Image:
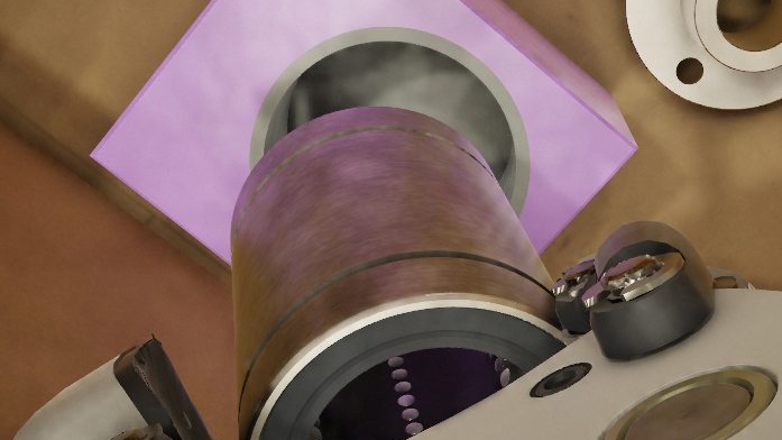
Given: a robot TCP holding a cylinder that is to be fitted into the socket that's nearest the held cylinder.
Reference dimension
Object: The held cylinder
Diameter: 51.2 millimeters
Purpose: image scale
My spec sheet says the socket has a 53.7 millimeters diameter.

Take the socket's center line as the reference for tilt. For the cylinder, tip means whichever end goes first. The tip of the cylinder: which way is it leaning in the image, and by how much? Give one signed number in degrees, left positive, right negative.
14°

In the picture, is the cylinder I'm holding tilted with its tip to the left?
Yes

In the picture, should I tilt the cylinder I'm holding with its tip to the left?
No

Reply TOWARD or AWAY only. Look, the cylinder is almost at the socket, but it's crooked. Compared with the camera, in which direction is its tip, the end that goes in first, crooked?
TOWARD

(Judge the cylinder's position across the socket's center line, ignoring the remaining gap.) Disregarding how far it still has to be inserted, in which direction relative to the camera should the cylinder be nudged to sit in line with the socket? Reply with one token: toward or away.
toward

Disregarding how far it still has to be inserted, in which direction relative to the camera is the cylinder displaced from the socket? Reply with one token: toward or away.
away

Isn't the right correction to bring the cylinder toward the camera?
Yes
